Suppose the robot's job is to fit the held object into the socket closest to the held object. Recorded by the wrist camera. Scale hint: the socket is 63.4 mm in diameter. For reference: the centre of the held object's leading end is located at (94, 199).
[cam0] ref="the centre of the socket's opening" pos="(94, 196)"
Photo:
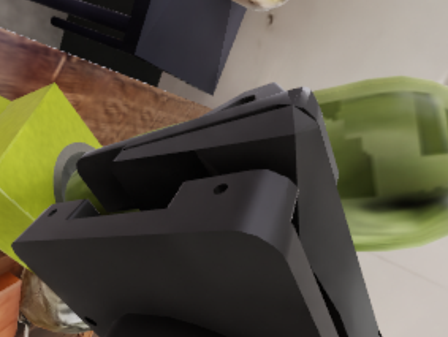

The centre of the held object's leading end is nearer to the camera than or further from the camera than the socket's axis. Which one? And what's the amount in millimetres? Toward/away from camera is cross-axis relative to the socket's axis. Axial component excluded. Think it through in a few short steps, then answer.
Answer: Leading end at (94, 199), socket at (94, 196)
Gap along the axis ≈ 8.3 mm
Pushed straight in, it lands at (83, 201)
Its miss has a component of 11.5 px nearer to the camera
Scale that way ≈ 0.89 px/mm
Offset = 11.5 / 0.89 = 12.9 mm
Final answer: 12.9 mm nearer
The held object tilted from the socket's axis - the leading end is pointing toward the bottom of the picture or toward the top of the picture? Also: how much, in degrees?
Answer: 5° up
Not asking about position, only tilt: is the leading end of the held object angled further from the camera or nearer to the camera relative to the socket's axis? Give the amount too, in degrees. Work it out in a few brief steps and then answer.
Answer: If it were straight, the held object would be seen about 56° from end-on
It's seen about 39° from end-on
Its tail end leans 56 - 39 = 17° nearer to the camera, so its leading end points further from the camera
Final answer: 17° further
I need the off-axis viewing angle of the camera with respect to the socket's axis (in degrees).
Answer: 56
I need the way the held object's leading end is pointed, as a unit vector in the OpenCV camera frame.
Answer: [-0.81, 0.09, 0.58]
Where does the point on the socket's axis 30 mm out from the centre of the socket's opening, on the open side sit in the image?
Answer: (132, 186)
